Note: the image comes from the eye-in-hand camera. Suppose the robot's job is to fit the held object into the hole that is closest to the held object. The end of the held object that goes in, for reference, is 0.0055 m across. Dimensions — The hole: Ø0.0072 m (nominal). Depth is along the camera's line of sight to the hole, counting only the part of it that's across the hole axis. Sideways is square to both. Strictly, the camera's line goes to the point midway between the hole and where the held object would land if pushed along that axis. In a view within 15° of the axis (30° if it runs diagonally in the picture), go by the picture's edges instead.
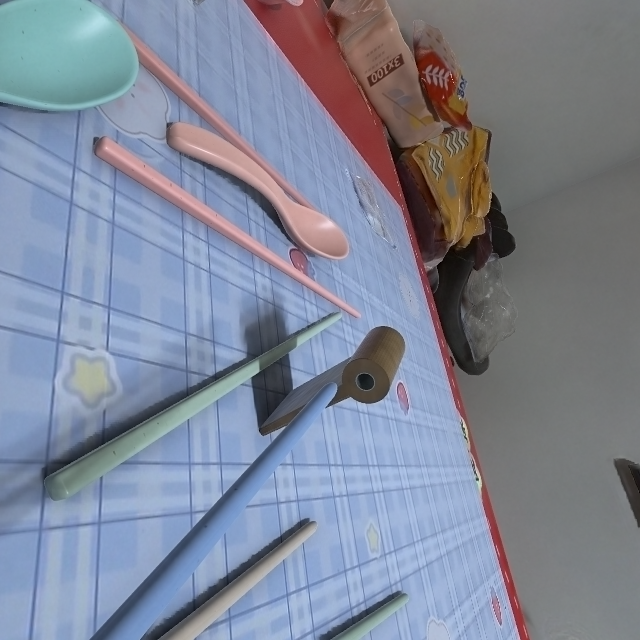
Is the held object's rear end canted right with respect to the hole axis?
no

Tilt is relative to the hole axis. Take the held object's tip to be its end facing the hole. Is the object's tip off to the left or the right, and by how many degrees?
The right, 4°

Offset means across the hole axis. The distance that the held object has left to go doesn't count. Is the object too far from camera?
No

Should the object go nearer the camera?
No

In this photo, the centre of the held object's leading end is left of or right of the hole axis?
left

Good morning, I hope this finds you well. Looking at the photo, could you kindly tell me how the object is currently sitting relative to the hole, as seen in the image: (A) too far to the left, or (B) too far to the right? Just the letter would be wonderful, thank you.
A

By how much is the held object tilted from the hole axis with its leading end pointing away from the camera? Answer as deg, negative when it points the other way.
-4

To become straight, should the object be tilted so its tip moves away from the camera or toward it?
It should be tilted so its tip moves away from the camera.
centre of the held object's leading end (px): (334, 384)
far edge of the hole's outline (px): (361, 388)
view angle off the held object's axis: 36°
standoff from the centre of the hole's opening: 18.5 mm
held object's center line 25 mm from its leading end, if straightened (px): (311, 419)
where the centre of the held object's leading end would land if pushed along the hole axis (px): (348, 363)
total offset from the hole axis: 9.8 mm
